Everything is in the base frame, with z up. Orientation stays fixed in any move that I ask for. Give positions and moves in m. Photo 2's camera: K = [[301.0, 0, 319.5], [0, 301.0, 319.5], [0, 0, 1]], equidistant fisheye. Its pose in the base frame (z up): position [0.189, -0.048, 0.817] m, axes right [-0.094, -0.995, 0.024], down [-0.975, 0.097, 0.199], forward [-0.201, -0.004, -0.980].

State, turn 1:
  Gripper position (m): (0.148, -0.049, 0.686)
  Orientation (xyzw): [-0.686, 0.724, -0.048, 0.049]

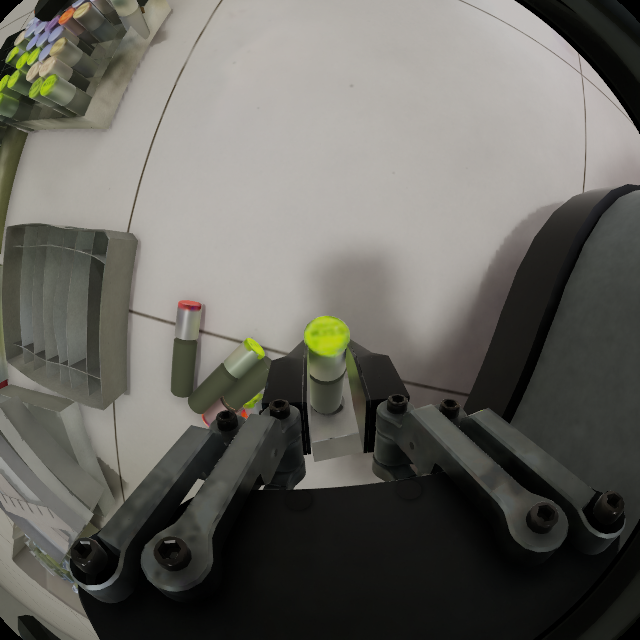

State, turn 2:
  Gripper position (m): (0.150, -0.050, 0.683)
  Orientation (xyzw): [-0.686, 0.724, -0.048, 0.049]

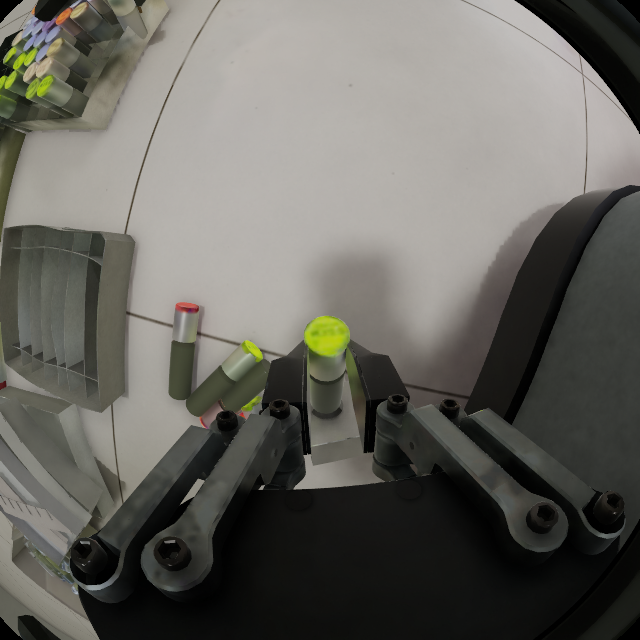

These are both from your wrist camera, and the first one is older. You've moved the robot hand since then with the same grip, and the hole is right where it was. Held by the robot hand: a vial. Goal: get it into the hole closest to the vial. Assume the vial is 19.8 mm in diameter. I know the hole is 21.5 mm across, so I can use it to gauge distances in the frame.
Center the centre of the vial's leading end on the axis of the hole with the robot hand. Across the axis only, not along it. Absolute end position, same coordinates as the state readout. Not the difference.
(0.149, -0.050, 0.684)
